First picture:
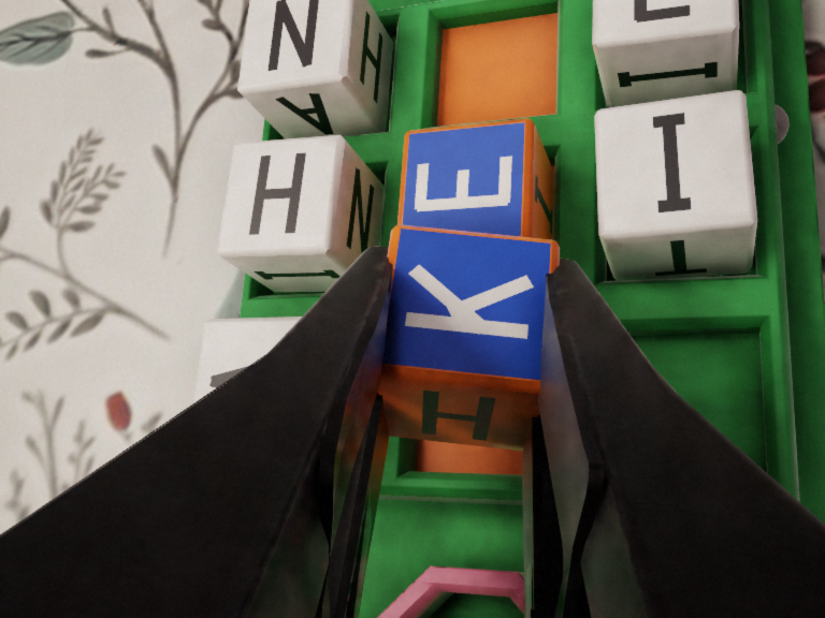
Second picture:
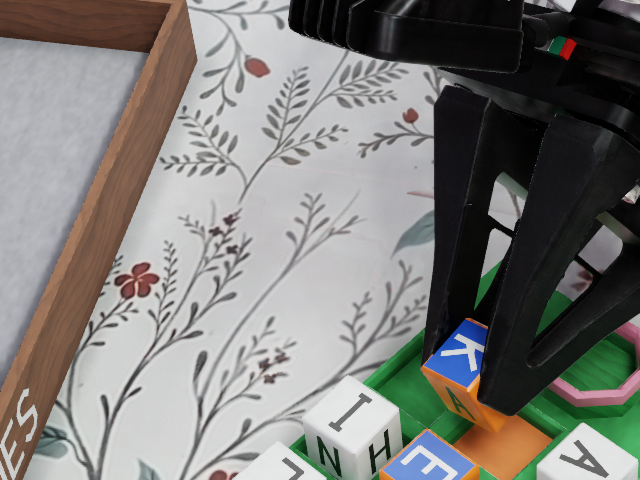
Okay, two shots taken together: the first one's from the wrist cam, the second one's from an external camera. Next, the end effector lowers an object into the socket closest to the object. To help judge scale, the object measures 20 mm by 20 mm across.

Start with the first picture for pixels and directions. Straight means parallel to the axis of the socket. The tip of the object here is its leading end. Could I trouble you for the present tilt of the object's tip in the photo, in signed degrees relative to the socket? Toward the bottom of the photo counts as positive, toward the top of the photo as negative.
+11°
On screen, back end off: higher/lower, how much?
Higher, 11°
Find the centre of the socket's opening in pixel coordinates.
(476, 399)
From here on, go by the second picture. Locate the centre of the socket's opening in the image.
(502, 435)
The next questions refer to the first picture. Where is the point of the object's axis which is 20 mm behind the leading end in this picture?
(469, 300)
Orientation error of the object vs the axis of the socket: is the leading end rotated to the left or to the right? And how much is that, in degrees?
Left, 19 degrees
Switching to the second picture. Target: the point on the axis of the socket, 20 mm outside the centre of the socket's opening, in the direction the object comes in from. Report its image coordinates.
(500, 392)
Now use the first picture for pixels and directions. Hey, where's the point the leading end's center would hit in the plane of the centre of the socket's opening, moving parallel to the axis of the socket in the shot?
(490, 398)
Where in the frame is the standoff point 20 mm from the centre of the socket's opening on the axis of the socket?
(437, 370)
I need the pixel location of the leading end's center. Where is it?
(459, 374)
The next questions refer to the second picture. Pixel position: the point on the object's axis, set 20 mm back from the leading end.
(465, 352)
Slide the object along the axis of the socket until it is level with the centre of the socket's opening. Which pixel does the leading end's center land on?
(496, 432)
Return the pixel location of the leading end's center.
(494, 396)
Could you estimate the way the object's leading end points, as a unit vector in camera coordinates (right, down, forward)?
[0.45, 0.64, 0.62]
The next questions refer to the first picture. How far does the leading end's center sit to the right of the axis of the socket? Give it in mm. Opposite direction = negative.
2.0
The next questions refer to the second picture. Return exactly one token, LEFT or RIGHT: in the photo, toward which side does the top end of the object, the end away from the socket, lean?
LEFT
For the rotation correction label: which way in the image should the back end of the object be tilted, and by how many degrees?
Right, 22°
